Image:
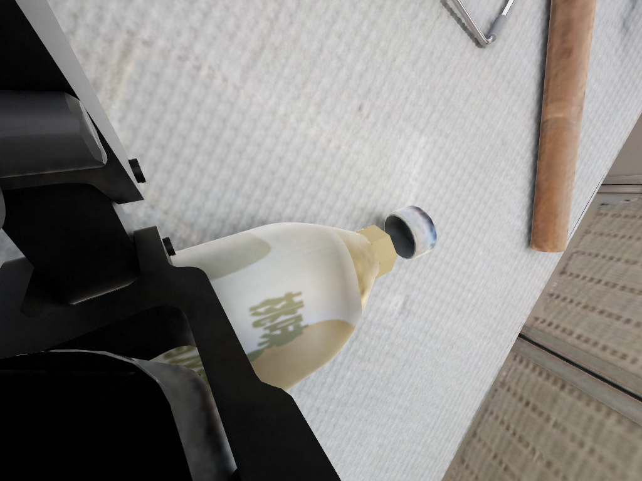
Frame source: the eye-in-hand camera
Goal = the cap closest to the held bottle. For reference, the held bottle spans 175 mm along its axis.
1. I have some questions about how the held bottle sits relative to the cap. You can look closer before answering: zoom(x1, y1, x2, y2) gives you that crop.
zoom(250, 60, 600, 410)
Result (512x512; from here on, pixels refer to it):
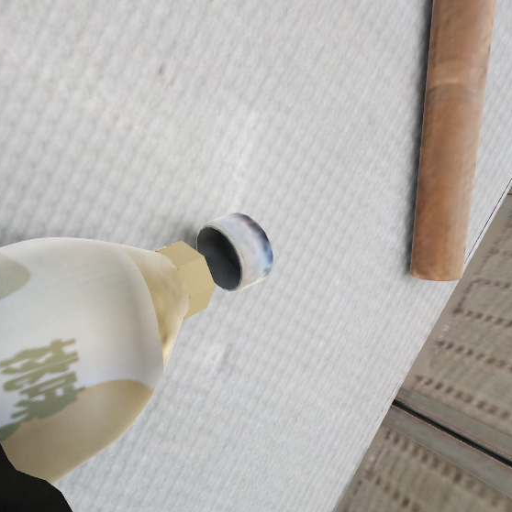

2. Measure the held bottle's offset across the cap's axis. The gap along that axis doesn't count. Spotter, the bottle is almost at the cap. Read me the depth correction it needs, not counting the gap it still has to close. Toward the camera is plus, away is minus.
-15.8 mm

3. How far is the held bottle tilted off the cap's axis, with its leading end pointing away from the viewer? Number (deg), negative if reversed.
15
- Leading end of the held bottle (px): [185, 275]
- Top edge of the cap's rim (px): [202, 228]
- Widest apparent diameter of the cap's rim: 67 px
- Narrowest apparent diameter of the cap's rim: 35 px
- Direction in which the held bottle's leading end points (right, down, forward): [0.83, -0.31, 0.45]
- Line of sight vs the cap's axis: 60 deg
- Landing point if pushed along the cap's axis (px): [236, 253]
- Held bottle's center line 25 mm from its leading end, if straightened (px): [130, 299]
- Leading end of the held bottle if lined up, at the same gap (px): [170, 278]
